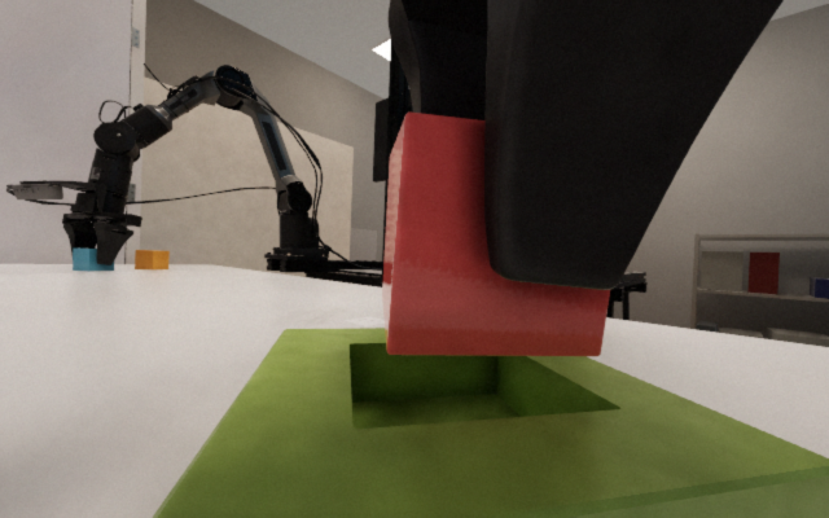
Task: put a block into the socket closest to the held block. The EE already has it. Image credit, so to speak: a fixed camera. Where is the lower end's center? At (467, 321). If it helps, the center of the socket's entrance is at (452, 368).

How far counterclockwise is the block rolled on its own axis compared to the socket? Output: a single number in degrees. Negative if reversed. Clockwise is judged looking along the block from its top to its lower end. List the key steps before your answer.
Across its lower end, its midline runs from (382, 319) to (545, 322)
Matched to the socket, that would run from (383, 321) to (542, 320)
So it's rolled about 5° clockwise
Answer: -5
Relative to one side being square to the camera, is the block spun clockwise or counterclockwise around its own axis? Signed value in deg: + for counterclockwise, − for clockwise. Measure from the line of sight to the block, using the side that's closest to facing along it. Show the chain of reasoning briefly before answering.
Across its lower end, its midline runs from (382, 319) to (545, 322)
Square to the camera, that would run from (385, 311) to (556, 331)
So it's rolled about 18° counterclockwise
Answer: 18
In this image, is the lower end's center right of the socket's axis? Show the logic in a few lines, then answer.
Lower end at (467, 321), socket at (452, 368)
Gap along the axis ≈ 9.6 mm
Pushed straight in, it lands at (465, 361)
Its miss has a component of 12.6 px right
Scale that way ≈ 4.39 px/mm
Offset = 12.6 / 4.39 = 2.9 mm
Answer: Yes
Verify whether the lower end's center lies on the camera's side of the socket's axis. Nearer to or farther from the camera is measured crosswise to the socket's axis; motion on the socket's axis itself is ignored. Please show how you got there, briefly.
Lower end at (467, 321), socket at (452, 368)
Gap along the axis ≈ 9.6 mm
Pushed straight in, it lands at (465, 361)
Its miss has a component of 8.7 px away from the camera
Scale that way ≈ 1.39 px/mm
Offset = 8.7 / 1.39 = 6.3 mm
Answer: No
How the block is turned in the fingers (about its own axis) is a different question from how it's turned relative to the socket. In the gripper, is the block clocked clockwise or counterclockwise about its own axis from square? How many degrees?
Clockwise, 3°
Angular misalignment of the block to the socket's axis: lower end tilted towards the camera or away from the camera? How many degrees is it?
Away, 7°
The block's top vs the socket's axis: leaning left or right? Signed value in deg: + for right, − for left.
3
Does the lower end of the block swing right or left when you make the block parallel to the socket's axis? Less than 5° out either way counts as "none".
none
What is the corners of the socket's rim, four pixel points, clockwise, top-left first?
(346, 343), (498, 340), (623, 408), (354, 430)
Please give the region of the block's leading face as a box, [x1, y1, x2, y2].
[379, 297, 602, 357]
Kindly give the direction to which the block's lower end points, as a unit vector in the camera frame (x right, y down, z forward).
[-0.07, 0.99, 0.13]
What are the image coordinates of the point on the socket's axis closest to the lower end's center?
(454, 325)
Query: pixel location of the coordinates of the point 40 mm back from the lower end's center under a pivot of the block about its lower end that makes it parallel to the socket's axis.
(474, 153)
